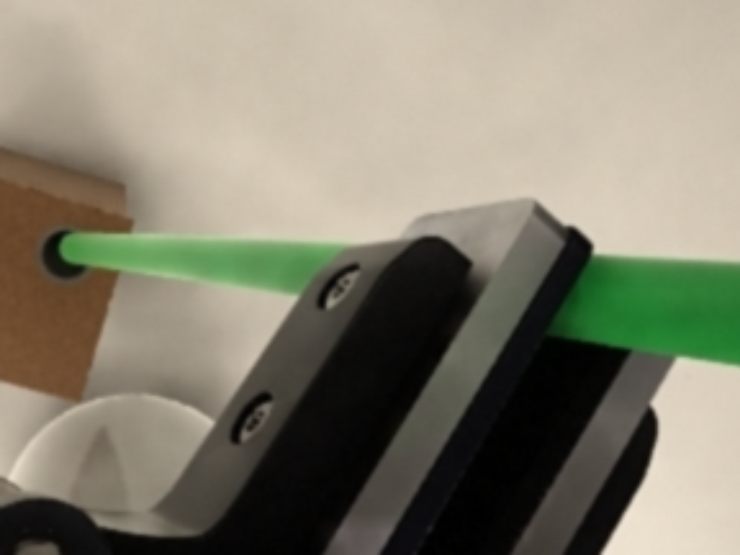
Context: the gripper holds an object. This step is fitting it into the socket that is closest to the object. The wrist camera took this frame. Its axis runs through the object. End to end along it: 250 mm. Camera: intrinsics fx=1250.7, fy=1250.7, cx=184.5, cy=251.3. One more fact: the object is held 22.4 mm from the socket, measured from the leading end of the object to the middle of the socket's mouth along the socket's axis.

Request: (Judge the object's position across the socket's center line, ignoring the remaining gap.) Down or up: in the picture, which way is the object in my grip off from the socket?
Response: up

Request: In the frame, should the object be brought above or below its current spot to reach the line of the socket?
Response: Below

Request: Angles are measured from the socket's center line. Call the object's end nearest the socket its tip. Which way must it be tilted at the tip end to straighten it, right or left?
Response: right

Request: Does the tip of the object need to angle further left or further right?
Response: Further right

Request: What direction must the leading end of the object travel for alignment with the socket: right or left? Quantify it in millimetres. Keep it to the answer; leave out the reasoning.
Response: 0.5 mm left
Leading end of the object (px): [74, 248]
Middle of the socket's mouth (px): [66, 254]
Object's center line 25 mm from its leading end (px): [96, 250]
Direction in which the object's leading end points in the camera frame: [-0.29, -0.02, 0.96]
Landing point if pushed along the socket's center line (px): [68, 246]
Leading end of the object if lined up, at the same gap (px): [72, 256]
